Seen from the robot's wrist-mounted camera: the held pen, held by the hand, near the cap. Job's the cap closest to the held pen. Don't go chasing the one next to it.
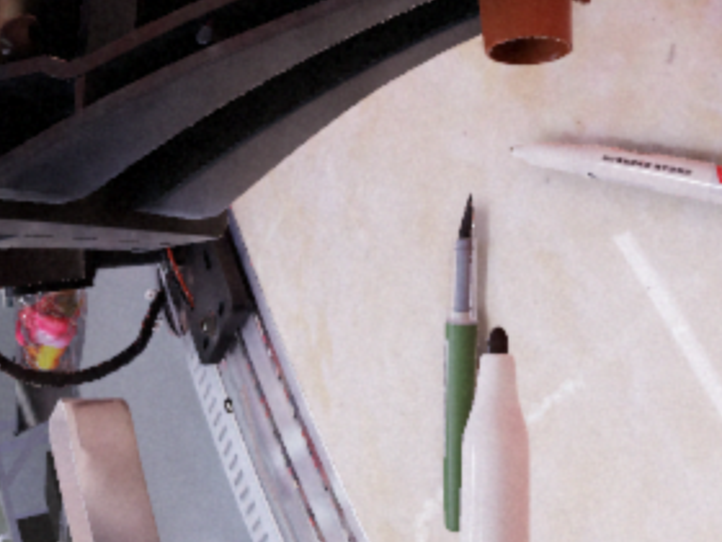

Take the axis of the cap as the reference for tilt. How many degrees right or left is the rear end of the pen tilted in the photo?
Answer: 5° left.
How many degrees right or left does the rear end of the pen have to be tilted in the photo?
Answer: 5° right.
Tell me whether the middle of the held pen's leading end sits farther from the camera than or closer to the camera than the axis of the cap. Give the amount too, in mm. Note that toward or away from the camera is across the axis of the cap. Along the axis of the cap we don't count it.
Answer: 1.7 mm farther
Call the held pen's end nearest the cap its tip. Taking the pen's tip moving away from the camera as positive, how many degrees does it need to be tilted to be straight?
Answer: -8°
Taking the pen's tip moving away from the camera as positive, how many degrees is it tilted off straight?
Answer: 8°
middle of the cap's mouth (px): (529, 51)
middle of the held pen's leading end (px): (498, 326)
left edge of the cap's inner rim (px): (489, 54)
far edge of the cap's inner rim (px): (528, 64)
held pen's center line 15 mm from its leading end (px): (496, 452)
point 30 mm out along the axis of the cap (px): (545, 295)
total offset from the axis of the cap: 6.0 mm
